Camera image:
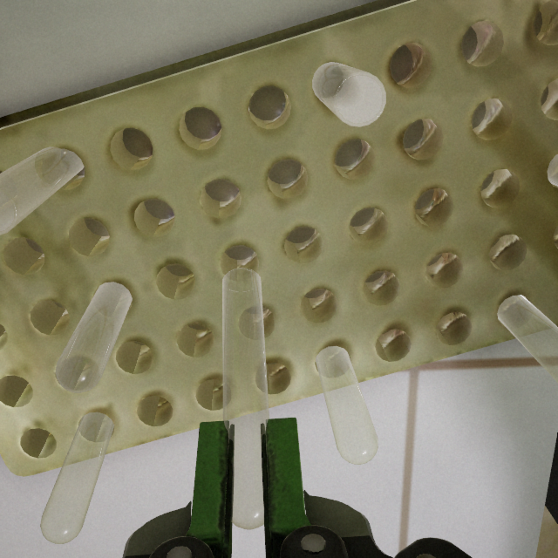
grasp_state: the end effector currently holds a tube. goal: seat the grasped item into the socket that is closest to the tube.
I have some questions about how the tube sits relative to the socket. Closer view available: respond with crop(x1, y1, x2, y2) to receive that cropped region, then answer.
crop(160, 220, 350, 410)
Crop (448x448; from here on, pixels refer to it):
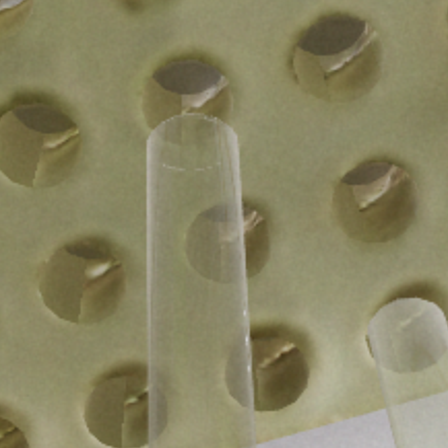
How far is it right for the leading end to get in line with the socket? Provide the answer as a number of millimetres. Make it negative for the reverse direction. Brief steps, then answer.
Leading end at [192, 142], socket at [187, 103]
Gap along the axis ≈ 14.6 mm
Pushed straight in, it lands at [191, 103]
Its miss has a component of 4.0 px right
Scale that way ≈ 7.53 px/mm
Offset = 4.0 / 7.53 = 0.5 mm
Final answer: -0.5
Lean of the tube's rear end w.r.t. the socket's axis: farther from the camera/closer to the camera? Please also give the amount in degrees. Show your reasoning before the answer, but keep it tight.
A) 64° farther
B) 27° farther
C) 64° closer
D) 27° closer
Leading end at [192, 142]
30 mm back along its center line: [199, 344]
If it were straight, that would be at [194, 244]
The difference has a component of 114.5 px farther from the camera
At about 8.28 px/mm, that's 114.5 / 8.28 = 13.8 mm
Its rear end leans asin(13.8 / 30) = 27° that way, so its leading end points closer to the camera
Final answer: B
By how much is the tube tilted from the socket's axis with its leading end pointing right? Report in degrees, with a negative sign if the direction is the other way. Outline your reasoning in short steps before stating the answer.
Leading end at [192, 142]
30 mm back along its center line: [199, 344]
If it were straight, that would be at [194, 244]
The difference has a component of 3.4 px right
At about 9.29 px/mm, that's 3.4 / 9.29 = 0.4 mm
Its rear end leans asin(0.4 / 30) = 1° that way, so its leading end points left
Final answer: -1
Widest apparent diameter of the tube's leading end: 91 px
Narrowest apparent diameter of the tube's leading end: 60 px
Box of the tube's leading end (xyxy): [147, 111, 237, 171]
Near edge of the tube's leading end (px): [192, 111]
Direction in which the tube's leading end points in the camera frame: [-0.06, -0.75, 0.66]
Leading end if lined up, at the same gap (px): [188, 142]
